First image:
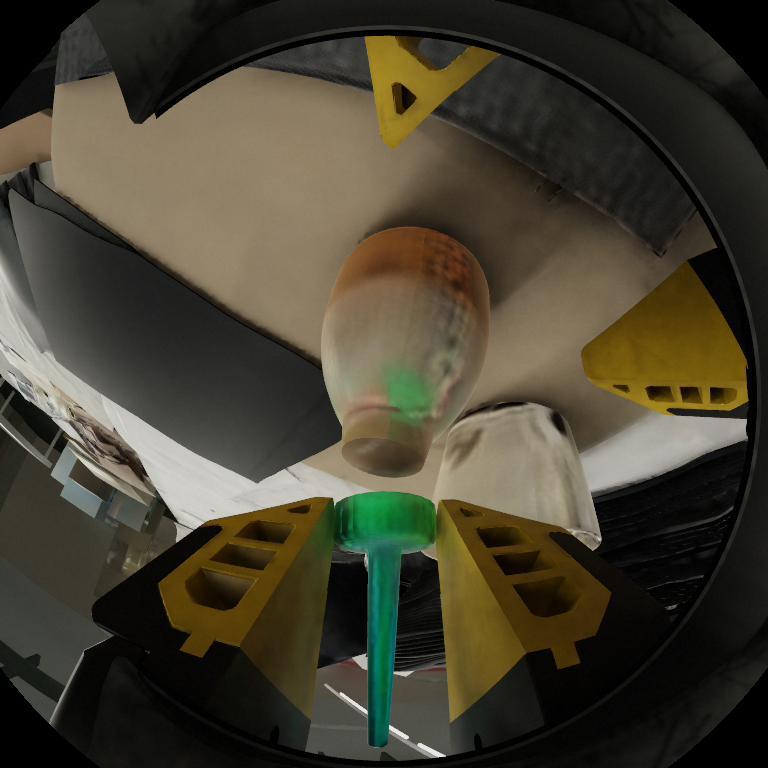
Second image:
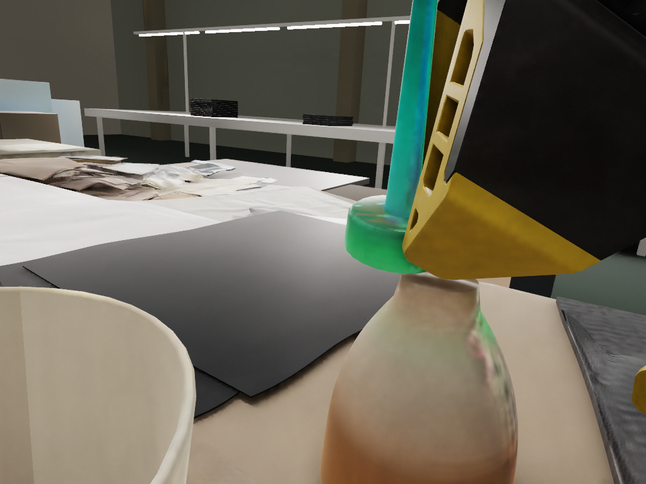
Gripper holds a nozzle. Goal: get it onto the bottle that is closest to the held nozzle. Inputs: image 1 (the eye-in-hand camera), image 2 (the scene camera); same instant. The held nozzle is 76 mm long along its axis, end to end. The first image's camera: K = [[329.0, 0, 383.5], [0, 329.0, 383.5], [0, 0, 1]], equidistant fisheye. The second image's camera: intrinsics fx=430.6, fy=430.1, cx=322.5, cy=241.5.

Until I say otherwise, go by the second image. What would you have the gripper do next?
Tilt the nozzle's tail end 2.5° to the left and 9.3° away from the viewer, pivoting on its leading end. Move the nozzle 14 mm to the right and 6 mm away from the viewer. Then slide it straight on.
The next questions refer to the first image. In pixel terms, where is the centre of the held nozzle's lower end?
(384, 508)
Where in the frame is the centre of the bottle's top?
(382, 459)
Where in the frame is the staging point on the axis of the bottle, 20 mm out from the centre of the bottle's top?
(369, 525)
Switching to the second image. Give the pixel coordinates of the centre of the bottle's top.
(439, 277)
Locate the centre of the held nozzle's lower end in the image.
(395, 249)
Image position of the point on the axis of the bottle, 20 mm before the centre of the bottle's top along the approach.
(448, 217)
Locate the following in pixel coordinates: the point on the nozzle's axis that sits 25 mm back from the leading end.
(407, 171)
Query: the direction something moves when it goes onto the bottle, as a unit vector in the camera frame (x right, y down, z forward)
[-0.05, 0.96, 0.29]
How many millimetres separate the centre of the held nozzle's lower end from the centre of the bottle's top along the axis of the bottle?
9 mm
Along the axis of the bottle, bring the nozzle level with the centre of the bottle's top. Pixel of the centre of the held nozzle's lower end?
(392, 277)
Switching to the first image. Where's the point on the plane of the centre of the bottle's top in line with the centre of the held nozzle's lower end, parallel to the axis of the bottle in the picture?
(389, 482)
